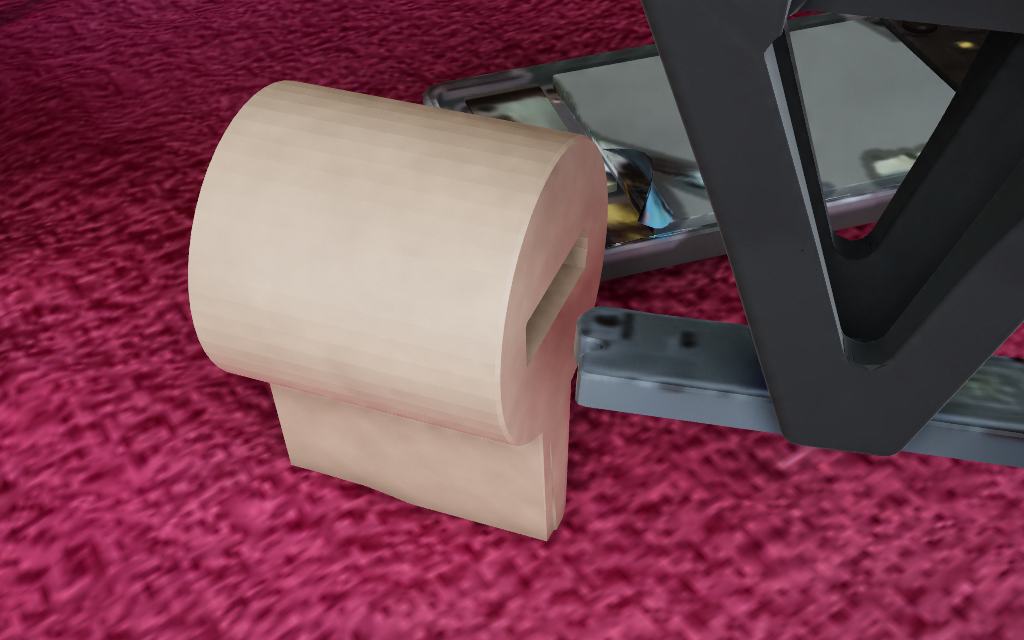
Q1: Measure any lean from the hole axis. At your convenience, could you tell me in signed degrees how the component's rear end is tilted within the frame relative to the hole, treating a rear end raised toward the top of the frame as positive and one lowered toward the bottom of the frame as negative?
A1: +5.6°
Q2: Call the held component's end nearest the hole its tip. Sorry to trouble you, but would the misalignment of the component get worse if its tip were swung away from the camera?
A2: No
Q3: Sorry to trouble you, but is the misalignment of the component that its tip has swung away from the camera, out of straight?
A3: No
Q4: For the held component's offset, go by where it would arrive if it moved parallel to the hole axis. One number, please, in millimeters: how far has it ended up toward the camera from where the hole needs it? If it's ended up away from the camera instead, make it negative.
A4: +13.0 mm
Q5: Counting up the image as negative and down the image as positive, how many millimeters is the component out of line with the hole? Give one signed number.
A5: +7.4 mm
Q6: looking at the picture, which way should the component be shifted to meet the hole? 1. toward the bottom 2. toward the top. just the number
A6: 2
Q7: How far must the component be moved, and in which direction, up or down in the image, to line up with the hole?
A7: 7.4 mm up
